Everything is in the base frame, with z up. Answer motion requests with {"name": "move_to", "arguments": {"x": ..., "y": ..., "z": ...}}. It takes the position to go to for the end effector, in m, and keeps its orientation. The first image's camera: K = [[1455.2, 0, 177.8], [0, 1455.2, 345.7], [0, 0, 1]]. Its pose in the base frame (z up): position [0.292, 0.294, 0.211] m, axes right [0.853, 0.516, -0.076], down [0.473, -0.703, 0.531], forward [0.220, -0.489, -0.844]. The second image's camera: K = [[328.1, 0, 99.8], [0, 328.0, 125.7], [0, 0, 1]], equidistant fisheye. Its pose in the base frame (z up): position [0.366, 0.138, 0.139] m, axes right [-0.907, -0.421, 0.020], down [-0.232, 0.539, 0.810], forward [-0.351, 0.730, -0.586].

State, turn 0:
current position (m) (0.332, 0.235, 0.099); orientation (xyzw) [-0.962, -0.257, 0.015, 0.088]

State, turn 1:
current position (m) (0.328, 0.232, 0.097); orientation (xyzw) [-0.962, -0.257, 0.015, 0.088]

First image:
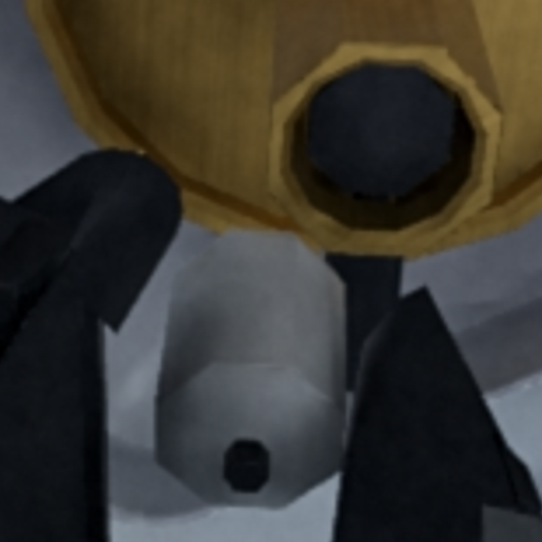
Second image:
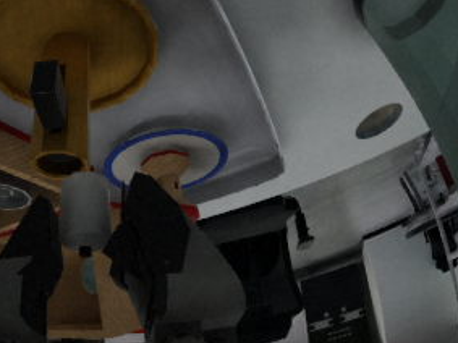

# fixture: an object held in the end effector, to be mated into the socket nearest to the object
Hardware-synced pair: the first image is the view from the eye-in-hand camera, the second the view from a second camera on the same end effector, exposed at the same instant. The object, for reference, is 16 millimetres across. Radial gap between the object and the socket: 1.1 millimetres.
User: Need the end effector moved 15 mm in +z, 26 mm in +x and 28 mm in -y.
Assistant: {"name": "move_to", "arguments": {"x": 0.354, "y": 0.204, "z": 0.112}}

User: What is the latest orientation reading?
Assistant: [-0.962, -0.257, 0.015, 0.088]

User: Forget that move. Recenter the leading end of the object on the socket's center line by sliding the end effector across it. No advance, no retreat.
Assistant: {"name": "move_to", "arguments": {"x": 0.333, "y": 0.246, "z": 0.097}}
